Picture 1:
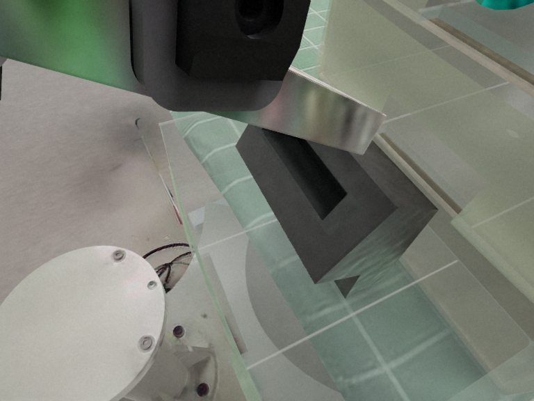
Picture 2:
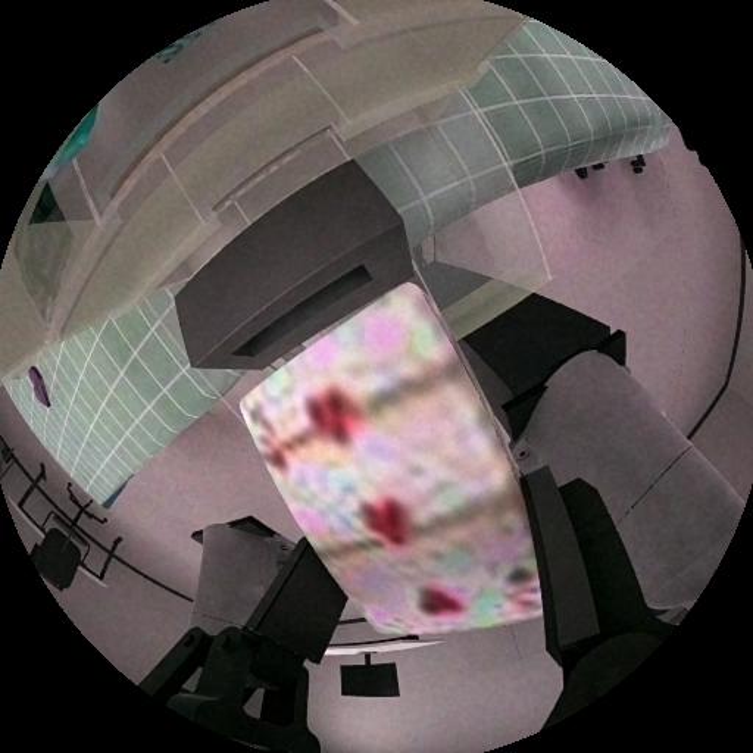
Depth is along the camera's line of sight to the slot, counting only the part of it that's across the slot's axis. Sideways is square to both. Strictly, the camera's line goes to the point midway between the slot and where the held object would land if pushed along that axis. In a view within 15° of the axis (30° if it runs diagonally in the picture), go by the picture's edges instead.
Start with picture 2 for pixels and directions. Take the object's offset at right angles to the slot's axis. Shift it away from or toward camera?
Away
